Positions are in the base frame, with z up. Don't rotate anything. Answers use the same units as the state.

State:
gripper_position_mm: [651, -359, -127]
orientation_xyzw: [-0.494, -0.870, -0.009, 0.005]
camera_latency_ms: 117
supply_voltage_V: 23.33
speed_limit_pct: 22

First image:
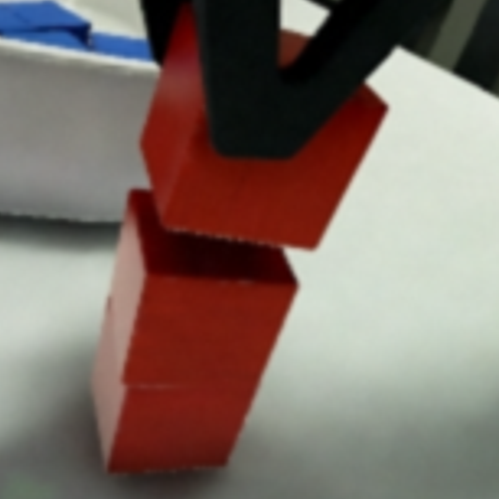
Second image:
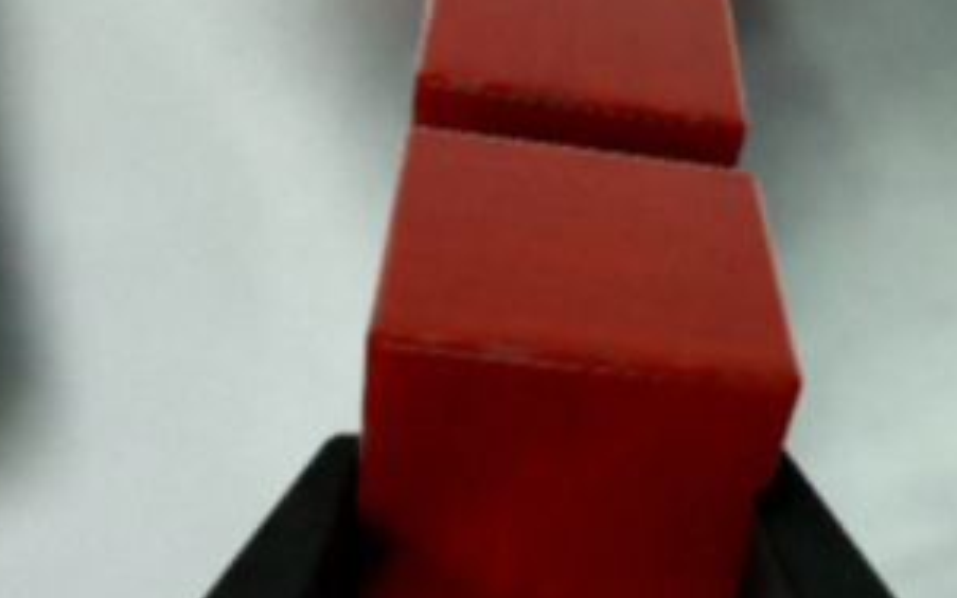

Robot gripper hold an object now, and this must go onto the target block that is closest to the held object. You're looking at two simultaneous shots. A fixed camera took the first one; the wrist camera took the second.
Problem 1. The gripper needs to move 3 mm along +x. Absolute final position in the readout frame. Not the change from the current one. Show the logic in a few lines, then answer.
Now at [651, -359, -127]
Move by [3, 0, 0]
x: 651 + 3 = 654
y: -359 + 0 = -359
z: -127 + 0 = -127
Final answer: [654, -359, -127]
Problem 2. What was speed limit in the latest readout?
22%
